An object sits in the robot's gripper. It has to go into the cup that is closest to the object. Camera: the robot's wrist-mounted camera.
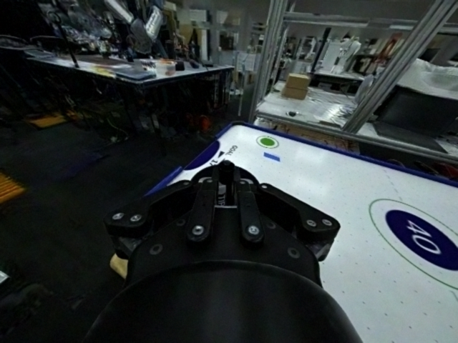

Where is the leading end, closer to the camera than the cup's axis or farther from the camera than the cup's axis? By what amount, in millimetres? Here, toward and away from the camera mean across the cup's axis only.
Farther, 8.6 mm

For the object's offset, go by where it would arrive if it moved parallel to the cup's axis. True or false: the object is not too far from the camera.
False

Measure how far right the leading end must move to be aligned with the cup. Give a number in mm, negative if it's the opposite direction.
0.7

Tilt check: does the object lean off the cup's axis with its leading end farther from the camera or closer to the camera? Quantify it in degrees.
Closer, 1°

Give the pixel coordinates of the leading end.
[225, 180]

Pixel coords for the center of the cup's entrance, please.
[225, 188]

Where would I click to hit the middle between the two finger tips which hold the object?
[225, 174]

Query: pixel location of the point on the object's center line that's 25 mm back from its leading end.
[226, 164]

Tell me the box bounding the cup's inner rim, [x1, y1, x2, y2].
[188, 164, 261, 223]

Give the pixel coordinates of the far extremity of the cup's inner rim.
[227, 164]

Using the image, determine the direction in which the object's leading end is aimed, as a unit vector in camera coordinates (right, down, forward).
[-0.07, 0.73, 0.68]

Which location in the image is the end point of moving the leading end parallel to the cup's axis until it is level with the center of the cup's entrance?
[225, 183]
